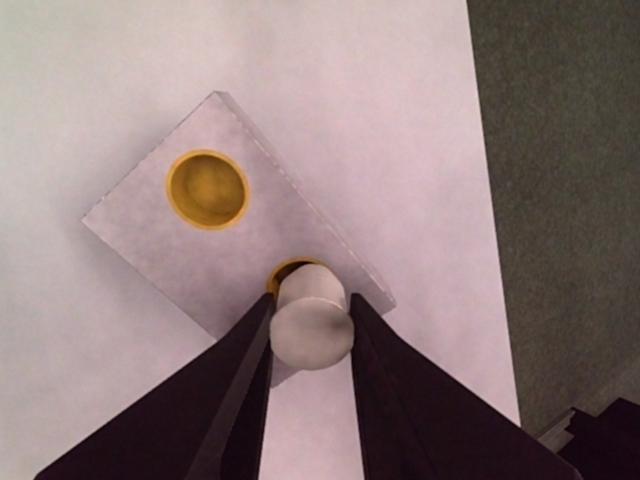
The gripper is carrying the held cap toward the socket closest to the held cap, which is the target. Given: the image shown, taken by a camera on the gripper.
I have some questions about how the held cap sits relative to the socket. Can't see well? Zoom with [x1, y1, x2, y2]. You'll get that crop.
[270, 250, 400, 380]
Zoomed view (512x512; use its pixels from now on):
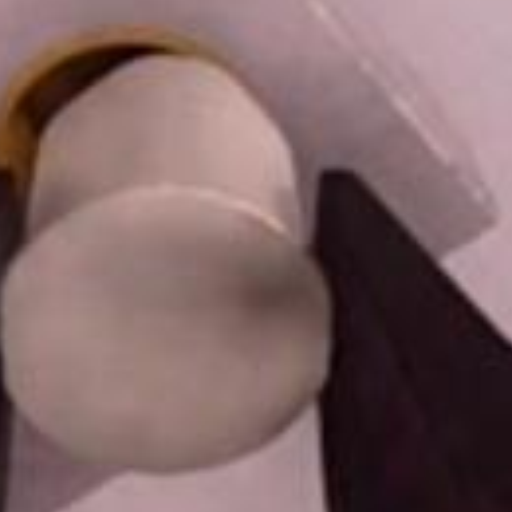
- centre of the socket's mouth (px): [128, 158]
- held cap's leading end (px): [164, 171]
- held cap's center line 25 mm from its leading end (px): [163, 330]
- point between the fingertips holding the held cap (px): [166, 222]
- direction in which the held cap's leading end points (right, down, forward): [-0.02, -0.36, 0.93]
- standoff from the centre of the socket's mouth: 0.0023 m
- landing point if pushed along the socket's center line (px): [164, 158]

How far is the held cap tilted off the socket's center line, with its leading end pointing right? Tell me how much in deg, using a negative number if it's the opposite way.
0

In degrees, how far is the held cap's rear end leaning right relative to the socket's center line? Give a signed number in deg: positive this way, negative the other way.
0
